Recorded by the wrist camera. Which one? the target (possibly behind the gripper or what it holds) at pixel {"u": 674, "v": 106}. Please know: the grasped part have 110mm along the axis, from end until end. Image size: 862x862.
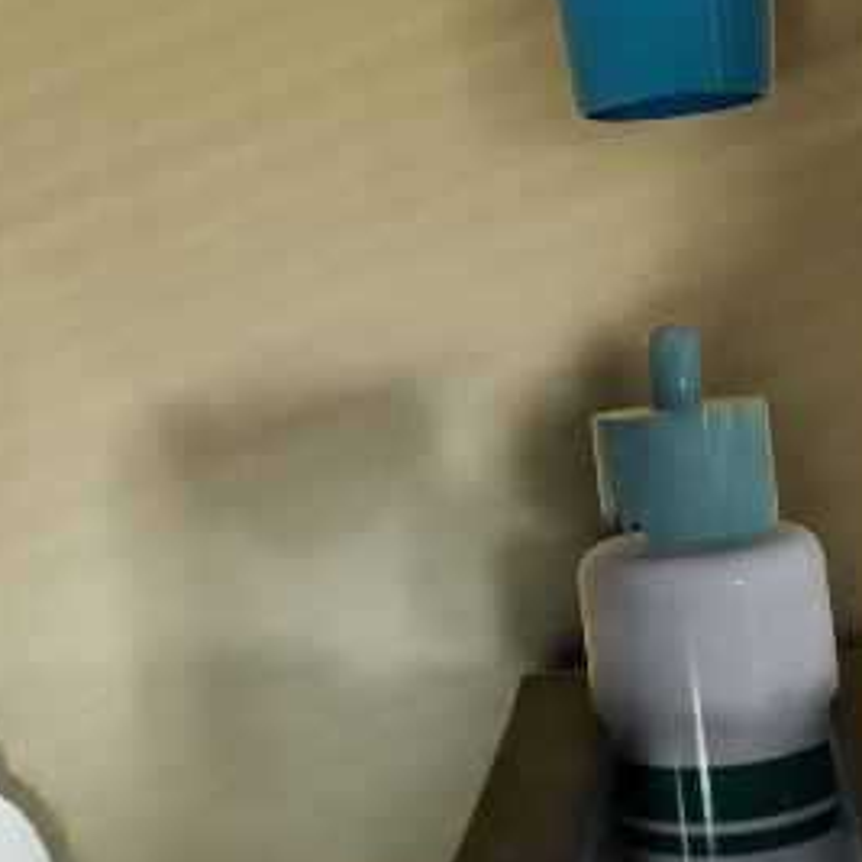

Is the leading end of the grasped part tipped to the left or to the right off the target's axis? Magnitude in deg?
left, 1 degree
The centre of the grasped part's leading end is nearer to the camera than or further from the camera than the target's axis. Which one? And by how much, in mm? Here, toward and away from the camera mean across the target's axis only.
further, 2.0 mm
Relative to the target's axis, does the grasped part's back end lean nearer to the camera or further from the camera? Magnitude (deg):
nearer, 1 degree
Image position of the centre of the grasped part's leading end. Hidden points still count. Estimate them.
[668, 322]
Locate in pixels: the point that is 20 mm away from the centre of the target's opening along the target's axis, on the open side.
[706, 410]
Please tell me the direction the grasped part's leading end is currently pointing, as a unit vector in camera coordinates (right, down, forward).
[-0.12, -0.99, 0.00]
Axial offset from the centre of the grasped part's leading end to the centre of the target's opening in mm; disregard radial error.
14.0 mm
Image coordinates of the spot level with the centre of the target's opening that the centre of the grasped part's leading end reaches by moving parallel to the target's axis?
[646, 113]
